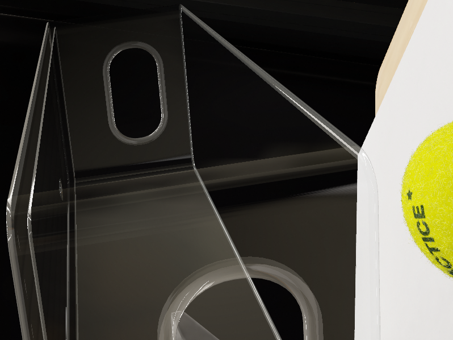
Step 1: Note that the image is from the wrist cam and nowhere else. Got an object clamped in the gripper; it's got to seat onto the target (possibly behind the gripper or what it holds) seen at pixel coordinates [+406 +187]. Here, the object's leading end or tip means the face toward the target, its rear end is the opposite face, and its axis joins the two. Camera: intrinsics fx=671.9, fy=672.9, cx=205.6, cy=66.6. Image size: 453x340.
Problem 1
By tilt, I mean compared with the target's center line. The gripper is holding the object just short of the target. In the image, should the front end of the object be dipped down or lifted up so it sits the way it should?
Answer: down

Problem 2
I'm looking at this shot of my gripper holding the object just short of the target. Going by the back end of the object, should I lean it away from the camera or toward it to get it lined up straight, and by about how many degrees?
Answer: Away from the camera, 11°

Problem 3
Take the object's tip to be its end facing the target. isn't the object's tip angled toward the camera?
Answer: no

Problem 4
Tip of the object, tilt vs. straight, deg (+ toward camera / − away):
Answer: -11°
